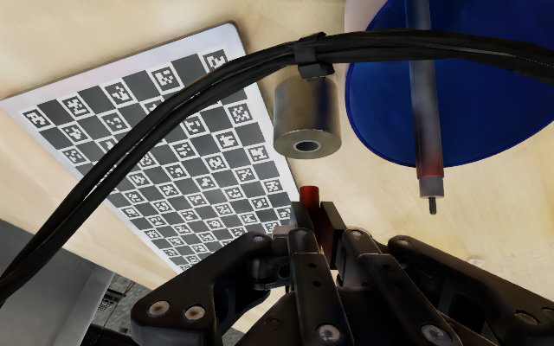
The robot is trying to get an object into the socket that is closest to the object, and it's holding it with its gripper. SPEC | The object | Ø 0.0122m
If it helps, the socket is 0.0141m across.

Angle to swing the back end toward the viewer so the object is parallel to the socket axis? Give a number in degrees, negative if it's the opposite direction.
1
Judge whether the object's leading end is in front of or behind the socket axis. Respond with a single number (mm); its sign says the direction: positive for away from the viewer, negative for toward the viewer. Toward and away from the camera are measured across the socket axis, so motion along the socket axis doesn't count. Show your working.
Leading end at (308, 187), socket at (307, 146)
Gap along the axis ≈ 25.7 mm
Pushed straight in, it lands at (307, 149)
Its miss has a component of 3.2 px away from the viewer
Scale that way ≈ 0.67 px/mm
Offset = 3.2 / 0.67 = 4.8 mm
Final answer: 4.8
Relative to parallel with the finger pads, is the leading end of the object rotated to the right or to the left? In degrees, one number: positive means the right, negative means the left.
0
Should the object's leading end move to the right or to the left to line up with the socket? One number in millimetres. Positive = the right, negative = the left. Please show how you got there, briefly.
Leading end at (308, 187), socket at (307, 146)
Gap along the axis ≈ 25.7 mm
Pushed straight in, it lands at (307, 149)
Its miss has a component of 0.8 px to the right
Scale that way ≈ 1.58 px/mm
Offset = 0.8 / 1.58 = 0.5 mm
Final answer: -0.5
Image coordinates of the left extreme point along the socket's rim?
(295, 146)
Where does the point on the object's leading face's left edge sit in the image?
(298, 188)
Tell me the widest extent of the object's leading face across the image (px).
20 px
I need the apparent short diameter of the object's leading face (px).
6 px
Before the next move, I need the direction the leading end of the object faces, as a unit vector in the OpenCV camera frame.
[0.01, -0.94, 0.33]
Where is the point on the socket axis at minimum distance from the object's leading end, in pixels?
(308, 185)
